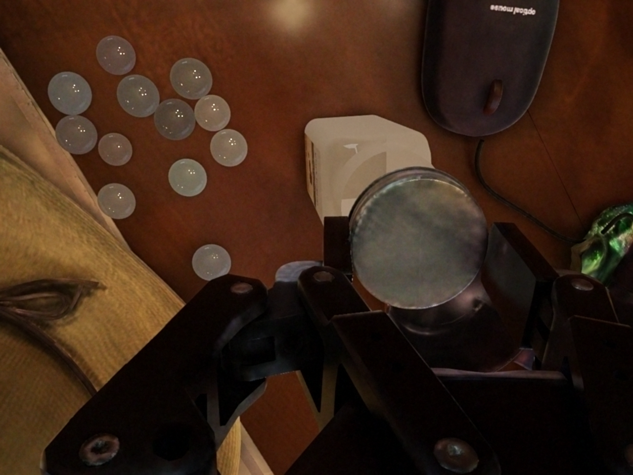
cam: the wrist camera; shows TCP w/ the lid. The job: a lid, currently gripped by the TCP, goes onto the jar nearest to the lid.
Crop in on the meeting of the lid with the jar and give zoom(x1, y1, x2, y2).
zoom(300, 130, 520, 350)
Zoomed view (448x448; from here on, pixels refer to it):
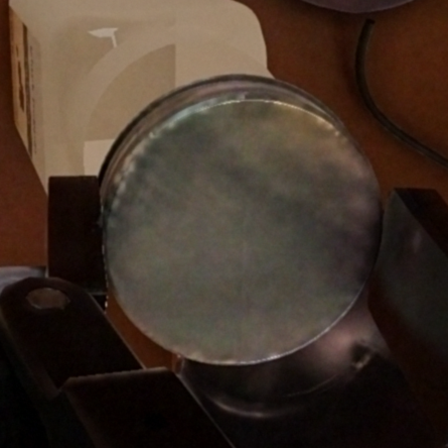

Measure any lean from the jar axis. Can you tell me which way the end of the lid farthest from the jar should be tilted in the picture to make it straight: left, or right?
Right

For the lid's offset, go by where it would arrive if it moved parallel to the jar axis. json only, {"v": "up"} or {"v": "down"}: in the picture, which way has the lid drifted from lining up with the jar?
{"v": "down"}

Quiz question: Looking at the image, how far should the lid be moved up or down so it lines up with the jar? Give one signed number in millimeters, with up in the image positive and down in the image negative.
+4.7 mm
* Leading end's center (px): [228, 212]
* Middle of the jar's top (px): [189, 150]
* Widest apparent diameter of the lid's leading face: 281 px
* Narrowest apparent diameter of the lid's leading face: 260 px
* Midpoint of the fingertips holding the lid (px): [231, 231]
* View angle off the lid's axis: 21.0 degrees
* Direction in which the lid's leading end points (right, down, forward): [-0.01, -0.32, 0.95]
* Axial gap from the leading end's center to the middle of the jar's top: 20.0 mm
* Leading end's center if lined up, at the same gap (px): [222, 184]
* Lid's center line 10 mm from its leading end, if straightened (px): [248, 233]
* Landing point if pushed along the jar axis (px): [194, 176]
